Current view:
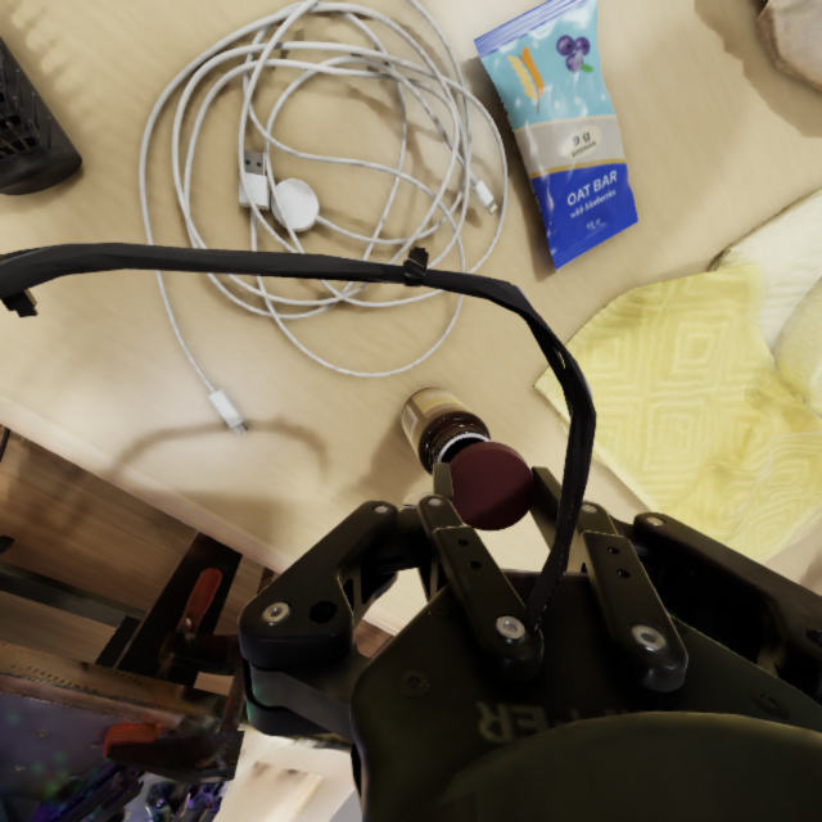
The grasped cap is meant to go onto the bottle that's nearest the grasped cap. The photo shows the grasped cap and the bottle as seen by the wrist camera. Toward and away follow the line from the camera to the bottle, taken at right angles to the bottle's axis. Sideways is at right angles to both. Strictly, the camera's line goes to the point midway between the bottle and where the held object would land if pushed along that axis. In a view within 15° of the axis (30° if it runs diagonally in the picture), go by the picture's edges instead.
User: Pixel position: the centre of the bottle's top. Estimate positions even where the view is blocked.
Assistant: (467, 463)
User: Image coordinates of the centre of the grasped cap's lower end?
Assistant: (486, 482)
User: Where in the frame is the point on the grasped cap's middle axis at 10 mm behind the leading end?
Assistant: (490, 491)
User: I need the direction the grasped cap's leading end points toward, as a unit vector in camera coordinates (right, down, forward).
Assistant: [0.05, -0.23, 0.97]
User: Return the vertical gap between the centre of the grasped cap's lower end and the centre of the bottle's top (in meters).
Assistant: 0.0266
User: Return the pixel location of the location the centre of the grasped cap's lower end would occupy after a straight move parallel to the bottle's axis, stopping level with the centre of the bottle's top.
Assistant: (467, 458)
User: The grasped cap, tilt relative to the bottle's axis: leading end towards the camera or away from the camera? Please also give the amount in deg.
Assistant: 12° away
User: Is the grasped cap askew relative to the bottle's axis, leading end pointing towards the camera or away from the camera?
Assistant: Away
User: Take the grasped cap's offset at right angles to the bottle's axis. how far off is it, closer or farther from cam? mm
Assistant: closer, 2.5 mm
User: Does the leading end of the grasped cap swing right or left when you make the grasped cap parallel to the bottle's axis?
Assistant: Left
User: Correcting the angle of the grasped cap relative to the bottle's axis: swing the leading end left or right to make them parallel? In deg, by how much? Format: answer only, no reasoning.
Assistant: 8° left
